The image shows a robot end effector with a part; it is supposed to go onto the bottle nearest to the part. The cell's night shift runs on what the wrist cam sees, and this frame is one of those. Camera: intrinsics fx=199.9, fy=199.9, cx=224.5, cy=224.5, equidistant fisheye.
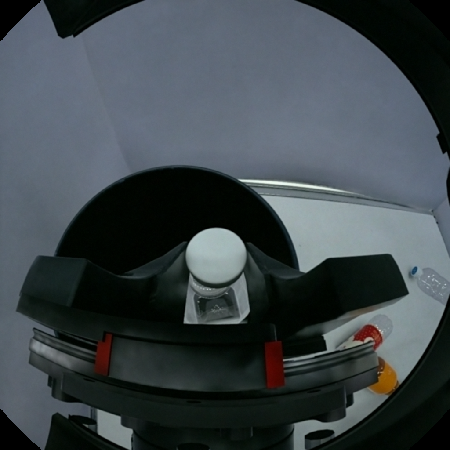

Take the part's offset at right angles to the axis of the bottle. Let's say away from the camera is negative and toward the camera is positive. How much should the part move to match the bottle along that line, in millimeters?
-4.0 mm
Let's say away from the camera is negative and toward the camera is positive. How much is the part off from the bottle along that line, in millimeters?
+4.0 mm
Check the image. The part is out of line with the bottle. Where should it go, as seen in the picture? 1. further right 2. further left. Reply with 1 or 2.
2
